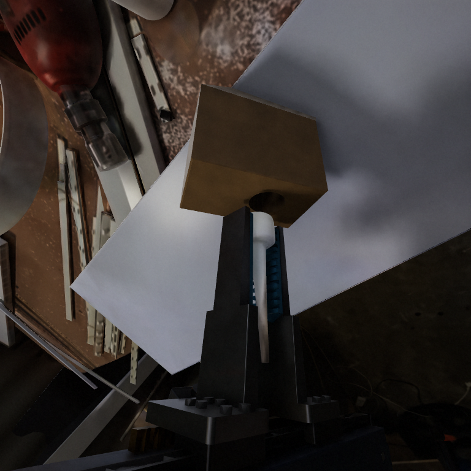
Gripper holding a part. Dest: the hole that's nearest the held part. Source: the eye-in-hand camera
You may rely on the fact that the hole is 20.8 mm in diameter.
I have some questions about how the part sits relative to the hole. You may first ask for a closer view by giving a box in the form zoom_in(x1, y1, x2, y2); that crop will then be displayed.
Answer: zoom_in(140, 110, 370, 340)
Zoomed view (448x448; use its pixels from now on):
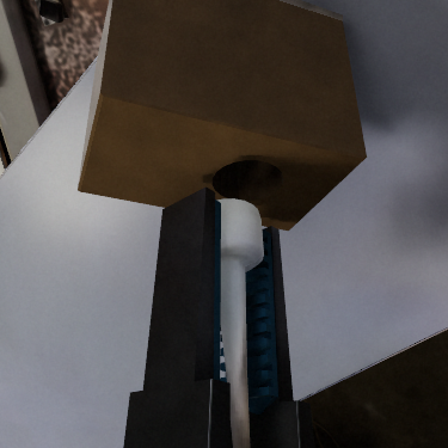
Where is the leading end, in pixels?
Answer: (226, 217)
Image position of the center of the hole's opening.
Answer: (247, 181)
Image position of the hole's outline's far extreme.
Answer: (247, 201)
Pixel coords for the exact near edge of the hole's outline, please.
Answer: (247, 160)
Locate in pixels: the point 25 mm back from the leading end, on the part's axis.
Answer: (231, 298)
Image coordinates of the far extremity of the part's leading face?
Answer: (227, 235)
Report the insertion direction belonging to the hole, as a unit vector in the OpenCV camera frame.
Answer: [0.02, -0.89, 0.46]
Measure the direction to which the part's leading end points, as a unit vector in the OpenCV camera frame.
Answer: [-0.02, -0.87, 0.50]
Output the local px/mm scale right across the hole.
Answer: 3.4
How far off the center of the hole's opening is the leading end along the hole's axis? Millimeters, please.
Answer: 11.9 mm
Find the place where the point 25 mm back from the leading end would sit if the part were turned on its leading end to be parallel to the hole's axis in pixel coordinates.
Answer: (227, 299)
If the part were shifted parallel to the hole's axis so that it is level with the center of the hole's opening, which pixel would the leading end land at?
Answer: (225, 183)
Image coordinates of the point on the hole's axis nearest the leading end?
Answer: (249, 216)
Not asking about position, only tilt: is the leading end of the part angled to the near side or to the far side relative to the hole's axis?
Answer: Far side
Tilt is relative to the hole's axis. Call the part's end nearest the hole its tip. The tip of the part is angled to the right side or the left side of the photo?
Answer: It is angled to the left side.
